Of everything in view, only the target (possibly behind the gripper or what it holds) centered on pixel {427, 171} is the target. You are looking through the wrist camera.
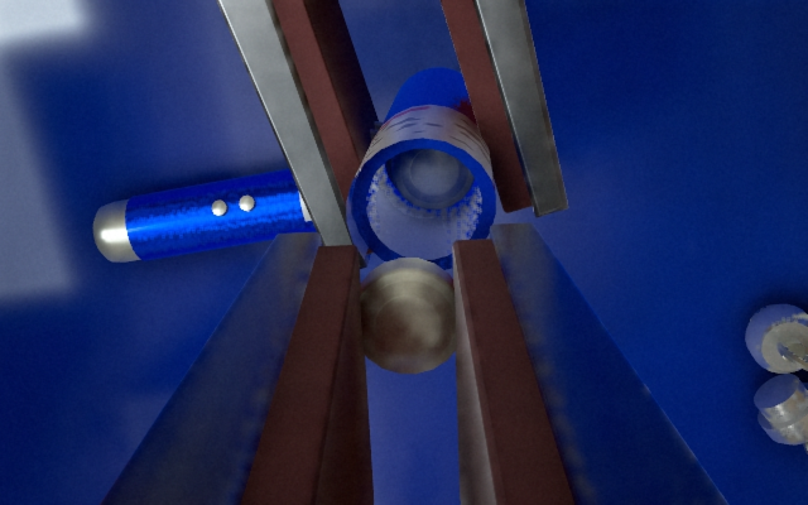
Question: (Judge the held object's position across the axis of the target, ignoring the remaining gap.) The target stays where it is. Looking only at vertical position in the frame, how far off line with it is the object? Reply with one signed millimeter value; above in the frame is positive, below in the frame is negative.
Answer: -6.0 mm
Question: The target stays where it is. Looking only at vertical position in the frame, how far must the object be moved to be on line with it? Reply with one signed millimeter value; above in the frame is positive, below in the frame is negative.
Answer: +6.0 mm
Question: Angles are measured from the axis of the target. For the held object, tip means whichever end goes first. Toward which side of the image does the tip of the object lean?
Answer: Left
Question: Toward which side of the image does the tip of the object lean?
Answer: Left
